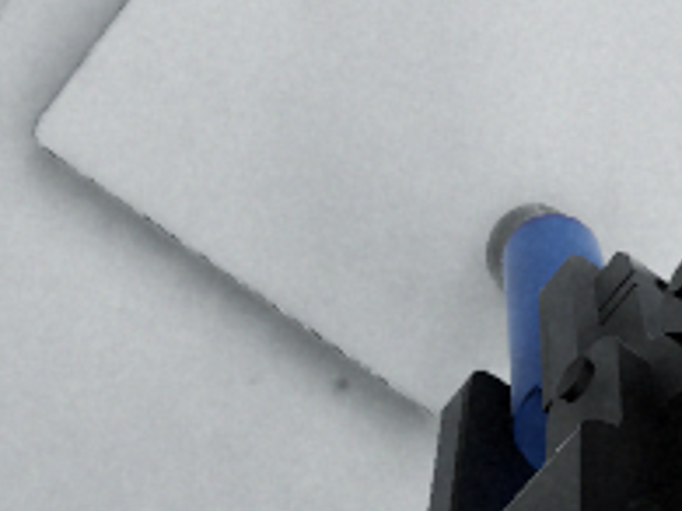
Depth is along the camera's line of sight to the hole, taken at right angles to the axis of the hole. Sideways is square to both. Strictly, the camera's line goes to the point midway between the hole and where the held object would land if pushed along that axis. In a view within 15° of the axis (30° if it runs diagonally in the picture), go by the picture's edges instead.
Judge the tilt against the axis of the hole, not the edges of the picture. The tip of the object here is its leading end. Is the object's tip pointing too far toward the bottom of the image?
No

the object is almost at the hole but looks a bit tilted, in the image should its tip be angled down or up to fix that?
its tip should be angled down.

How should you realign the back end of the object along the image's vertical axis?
Tilt it up

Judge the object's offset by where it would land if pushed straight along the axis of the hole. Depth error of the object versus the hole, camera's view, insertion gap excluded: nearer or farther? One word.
nearer

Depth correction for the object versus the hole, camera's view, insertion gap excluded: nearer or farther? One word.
farther

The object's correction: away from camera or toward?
Away from the camera.
